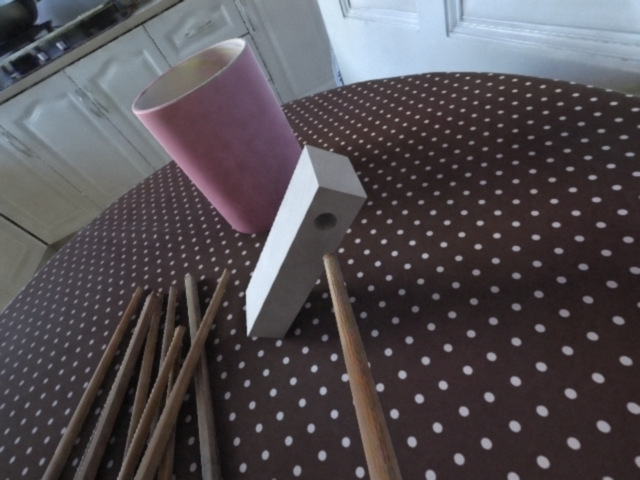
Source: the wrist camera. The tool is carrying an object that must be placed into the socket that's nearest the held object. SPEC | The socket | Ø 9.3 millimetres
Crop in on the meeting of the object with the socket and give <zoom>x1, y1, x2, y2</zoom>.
<zoom>250, 180, 390, 320</zoom>
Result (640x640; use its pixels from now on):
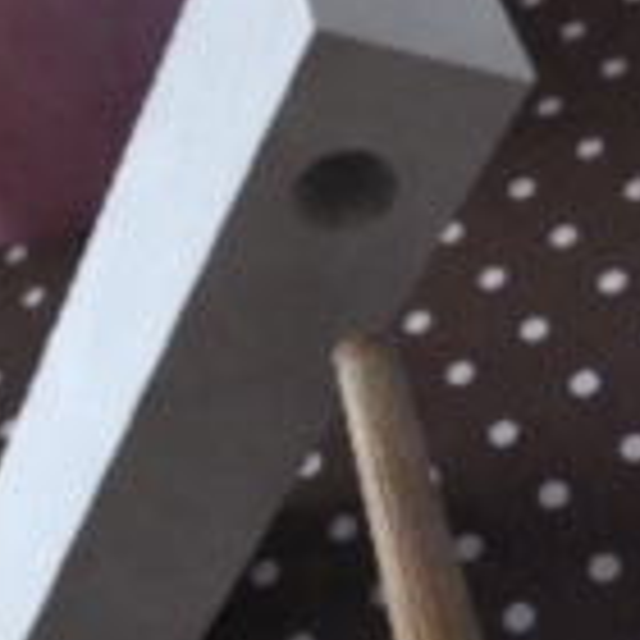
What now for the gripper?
Move the object 2 mm right and 2 mm to the near side. Then guide it straight in.
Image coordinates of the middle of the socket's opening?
(344, 192)
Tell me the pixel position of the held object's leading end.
(364, 348)
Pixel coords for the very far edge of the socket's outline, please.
(355, 229)
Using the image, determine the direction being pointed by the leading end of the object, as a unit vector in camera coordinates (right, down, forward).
[-0.17, -0.69, 0.71]
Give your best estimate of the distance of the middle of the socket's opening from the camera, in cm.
12.7 cm
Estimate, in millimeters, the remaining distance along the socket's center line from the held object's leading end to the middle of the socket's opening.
16 mm
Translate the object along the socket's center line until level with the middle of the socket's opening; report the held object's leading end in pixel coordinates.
(325, 212)
